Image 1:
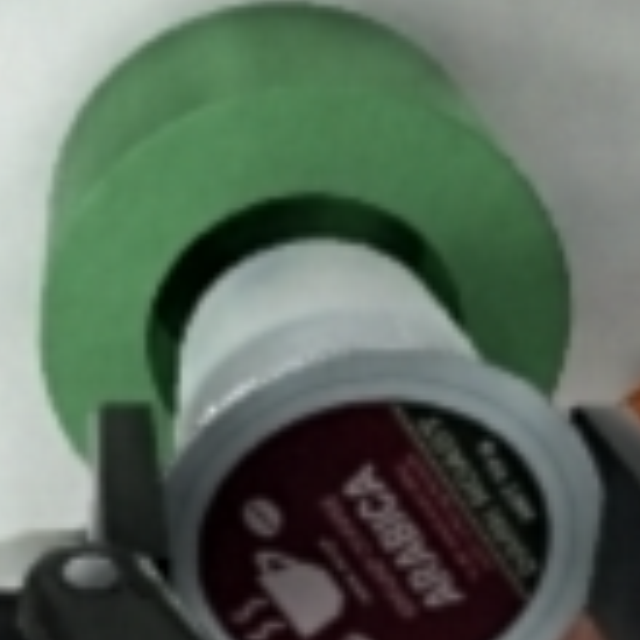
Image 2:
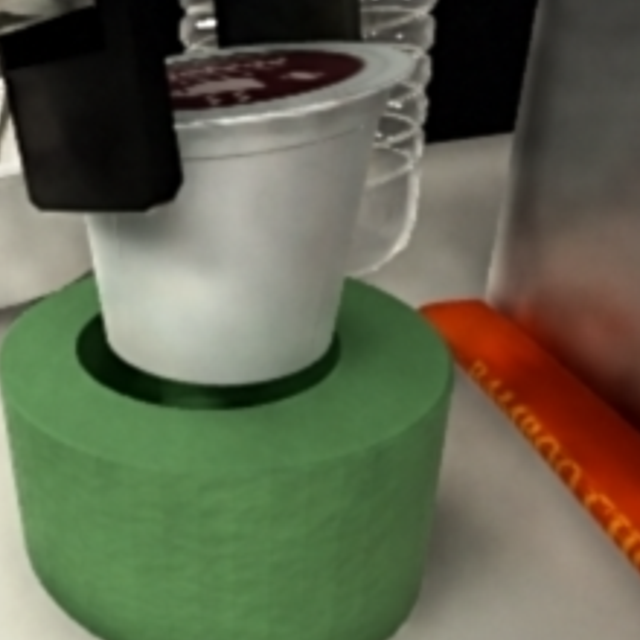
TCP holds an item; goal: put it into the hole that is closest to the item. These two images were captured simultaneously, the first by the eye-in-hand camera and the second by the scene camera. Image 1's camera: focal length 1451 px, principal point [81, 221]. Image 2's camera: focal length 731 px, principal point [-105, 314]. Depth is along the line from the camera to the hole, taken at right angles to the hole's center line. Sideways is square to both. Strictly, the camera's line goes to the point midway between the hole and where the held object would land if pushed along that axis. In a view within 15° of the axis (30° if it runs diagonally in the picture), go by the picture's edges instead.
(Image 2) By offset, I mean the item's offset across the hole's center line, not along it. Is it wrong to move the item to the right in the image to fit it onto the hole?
Yes
